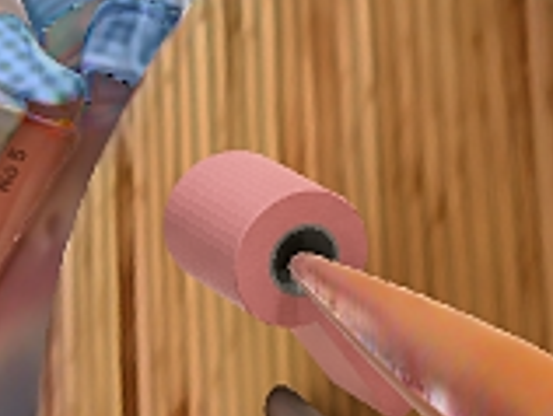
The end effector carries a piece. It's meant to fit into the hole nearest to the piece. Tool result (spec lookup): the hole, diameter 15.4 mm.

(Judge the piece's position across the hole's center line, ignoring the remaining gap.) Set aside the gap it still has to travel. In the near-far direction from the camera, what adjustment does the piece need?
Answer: Move it farther from the camera.
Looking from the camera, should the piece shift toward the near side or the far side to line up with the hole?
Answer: Far side
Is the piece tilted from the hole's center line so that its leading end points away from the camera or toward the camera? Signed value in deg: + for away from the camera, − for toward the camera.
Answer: +6
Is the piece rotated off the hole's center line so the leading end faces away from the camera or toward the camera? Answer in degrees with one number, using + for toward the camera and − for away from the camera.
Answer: -6
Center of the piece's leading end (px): [298, 263]
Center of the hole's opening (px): [305, 260]
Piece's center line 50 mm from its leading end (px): [422, 348]
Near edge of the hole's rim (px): [279, 245]
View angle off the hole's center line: 39 degrees
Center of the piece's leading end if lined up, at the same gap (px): [313, 265]
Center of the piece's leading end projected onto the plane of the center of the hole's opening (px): [290, 258]
